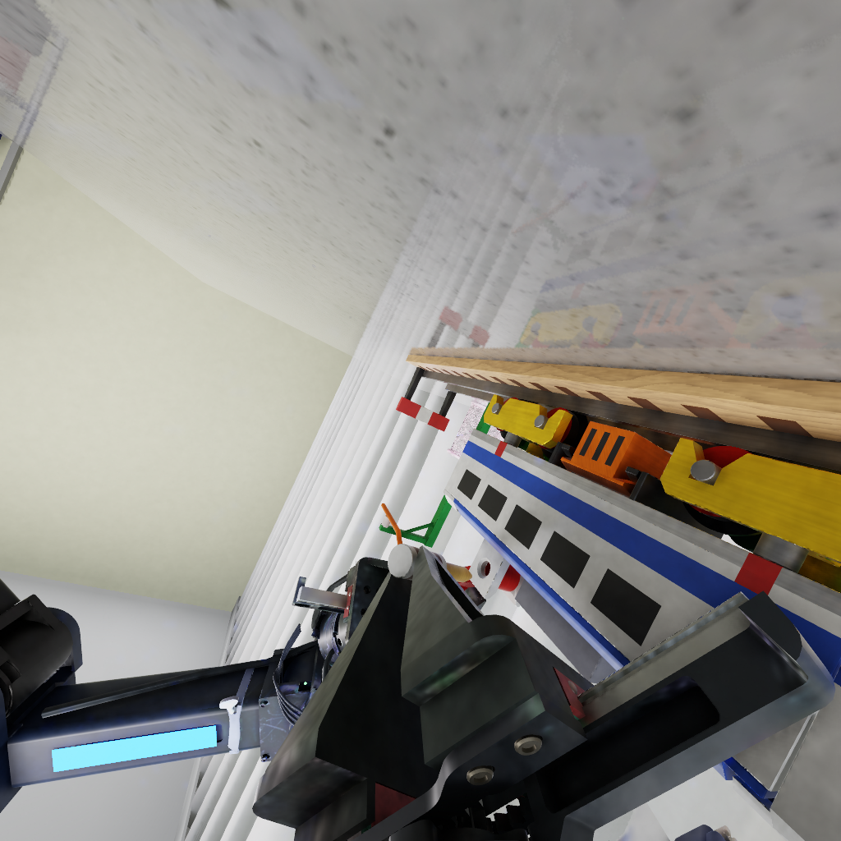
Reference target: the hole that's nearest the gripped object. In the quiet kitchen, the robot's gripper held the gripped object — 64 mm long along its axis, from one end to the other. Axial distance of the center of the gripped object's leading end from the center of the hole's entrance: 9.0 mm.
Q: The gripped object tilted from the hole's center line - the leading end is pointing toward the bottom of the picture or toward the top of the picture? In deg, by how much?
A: Up, 1.5 degrees
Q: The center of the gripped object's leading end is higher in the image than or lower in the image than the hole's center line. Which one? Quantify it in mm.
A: Lower, 6.3 mm
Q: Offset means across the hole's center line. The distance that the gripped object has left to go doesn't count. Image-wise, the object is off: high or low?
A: Low
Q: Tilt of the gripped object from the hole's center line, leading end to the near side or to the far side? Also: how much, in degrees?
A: Far side, 23.4 degrees
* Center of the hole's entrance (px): [483, 568]
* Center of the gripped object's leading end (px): [469, 576]
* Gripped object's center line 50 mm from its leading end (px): [417, 564]
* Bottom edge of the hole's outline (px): [481, 577]
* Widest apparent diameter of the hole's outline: 18 px
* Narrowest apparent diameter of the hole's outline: 11 px
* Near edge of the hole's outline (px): [489, 569]
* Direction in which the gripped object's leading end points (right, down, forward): [0.58, 0.42, 0.70]
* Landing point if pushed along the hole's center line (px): [482, 579]
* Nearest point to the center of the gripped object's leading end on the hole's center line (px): [471, 564]
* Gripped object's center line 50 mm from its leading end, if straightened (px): [393, 552]
